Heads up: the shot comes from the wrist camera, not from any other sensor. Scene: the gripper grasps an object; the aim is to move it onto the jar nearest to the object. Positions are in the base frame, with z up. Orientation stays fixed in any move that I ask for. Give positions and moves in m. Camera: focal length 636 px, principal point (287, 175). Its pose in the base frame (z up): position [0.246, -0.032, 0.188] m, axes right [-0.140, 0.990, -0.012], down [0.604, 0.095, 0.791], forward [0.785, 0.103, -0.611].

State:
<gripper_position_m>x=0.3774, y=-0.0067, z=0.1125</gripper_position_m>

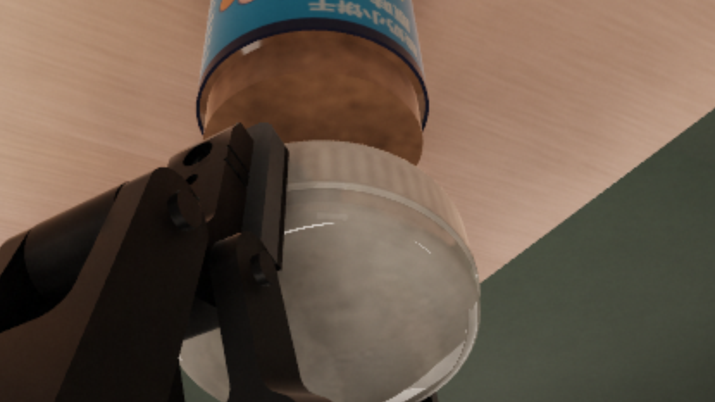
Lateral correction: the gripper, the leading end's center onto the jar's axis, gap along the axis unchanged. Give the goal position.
x=0.3820, y=-0.0071, z=0.1125
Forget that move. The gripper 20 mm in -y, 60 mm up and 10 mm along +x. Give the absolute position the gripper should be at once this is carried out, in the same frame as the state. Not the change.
x=0.3874, y=-0.0267, z=0.1725
